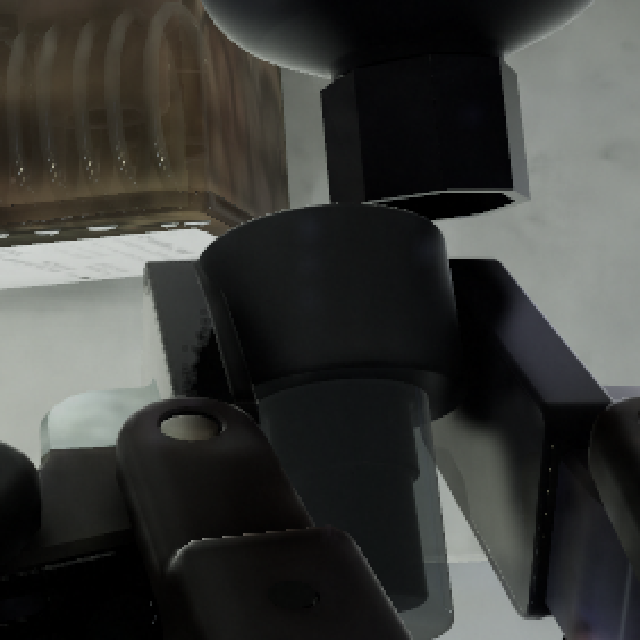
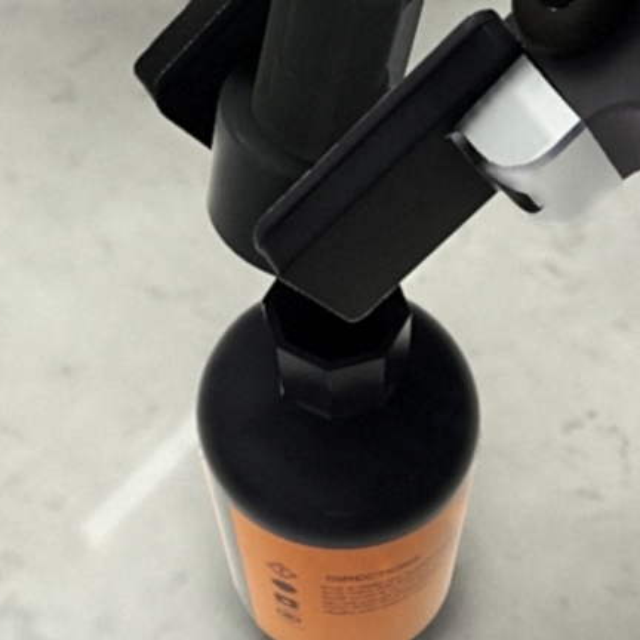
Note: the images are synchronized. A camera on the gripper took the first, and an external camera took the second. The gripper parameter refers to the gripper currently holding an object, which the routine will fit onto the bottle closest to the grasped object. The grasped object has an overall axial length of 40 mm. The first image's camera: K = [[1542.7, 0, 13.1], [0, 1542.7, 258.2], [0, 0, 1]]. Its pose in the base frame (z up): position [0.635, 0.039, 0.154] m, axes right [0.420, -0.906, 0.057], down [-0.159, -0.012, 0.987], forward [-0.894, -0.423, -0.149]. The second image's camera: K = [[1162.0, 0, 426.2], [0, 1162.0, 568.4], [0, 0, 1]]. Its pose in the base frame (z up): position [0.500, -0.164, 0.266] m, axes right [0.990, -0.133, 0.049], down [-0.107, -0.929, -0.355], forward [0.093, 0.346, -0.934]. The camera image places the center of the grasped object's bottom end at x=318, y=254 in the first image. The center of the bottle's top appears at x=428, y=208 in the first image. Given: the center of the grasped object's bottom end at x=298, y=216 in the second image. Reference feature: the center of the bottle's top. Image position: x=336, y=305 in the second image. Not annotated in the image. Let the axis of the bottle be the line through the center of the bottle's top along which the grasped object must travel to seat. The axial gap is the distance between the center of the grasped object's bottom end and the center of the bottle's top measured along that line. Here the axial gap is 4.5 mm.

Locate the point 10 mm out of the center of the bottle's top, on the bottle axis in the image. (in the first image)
x=438, y=300

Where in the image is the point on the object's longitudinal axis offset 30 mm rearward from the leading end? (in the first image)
x=353, y=532

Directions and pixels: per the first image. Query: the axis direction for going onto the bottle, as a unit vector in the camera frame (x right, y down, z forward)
[-0.06, -0.99, 0.15]

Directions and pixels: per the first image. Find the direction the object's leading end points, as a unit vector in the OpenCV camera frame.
[-0.03, -0.91, 0.41]

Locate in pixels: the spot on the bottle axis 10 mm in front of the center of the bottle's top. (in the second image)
x=334, y=262

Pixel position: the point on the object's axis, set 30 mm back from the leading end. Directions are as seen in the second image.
x=342, y=27

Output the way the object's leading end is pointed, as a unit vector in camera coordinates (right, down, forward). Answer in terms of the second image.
[-0.26, 0.49, 0.83]

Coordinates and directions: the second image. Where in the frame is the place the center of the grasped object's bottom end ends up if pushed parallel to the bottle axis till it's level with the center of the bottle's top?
x=300, y=236

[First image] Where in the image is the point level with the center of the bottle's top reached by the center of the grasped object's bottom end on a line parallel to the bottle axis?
x=315, y=212

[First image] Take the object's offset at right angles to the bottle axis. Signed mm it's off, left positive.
12 mm

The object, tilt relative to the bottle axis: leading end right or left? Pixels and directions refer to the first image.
Left

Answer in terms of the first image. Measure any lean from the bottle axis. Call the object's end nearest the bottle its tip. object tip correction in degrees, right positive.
3

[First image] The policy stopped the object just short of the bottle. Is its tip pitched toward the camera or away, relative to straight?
Its tip is pitched away from the camera.

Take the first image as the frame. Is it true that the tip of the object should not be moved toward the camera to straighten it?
No

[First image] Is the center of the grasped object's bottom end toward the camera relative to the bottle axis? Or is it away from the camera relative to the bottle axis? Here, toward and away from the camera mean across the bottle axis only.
Toward

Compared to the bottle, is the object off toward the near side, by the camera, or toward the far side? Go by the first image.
Toward the near side, 4 mm.

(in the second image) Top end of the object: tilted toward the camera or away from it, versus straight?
Away

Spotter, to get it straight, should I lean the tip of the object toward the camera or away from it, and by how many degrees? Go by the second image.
Away from the camera, 9°

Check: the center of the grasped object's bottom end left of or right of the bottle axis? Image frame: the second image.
Left

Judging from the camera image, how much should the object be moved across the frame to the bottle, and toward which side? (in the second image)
4 mm toward the right
